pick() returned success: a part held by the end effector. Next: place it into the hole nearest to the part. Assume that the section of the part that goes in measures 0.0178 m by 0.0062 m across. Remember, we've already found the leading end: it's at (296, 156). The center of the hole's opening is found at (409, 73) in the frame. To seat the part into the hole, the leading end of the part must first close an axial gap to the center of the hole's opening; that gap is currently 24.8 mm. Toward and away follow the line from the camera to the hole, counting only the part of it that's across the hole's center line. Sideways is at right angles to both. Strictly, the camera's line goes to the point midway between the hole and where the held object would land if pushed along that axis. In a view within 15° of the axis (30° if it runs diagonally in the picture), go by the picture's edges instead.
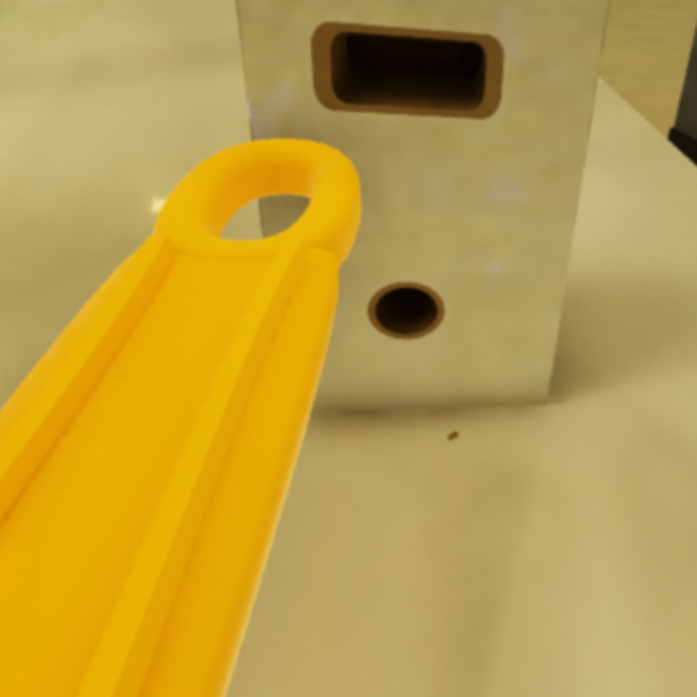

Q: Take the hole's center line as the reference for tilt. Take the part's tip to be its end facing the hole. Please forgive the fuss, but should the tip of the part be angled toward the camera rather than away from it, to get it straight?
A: No

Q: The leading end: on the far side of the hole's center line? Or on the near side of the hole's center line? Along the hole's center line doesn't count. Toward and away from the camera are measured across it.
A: Far side

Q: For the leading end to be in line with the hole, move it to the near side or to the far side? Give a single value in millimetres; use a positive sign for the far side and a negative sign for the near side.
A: -5.0

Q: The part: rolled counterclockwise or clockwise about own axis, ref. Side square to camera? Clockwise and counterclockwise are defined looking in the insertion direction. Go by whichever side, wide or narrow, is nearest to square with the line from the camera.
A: Counterclockwise

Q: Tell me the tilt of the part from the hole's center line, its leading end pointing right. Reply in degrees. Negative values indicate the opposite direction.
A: 1

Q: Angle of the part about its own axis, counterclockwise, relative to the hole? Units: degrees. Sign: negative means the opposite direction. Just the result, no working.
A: 0
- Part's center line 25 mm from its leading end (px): (220, 304)
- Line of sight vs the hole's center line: 21°
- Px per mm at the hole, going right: 6.8
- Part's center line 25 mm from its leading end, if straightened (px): (230, 296)
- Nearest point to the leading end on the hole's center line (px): (395, 148)
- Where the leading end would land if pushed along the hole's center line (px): (333, 78)
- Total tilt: 3°
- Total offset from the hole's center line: 11.4 mm
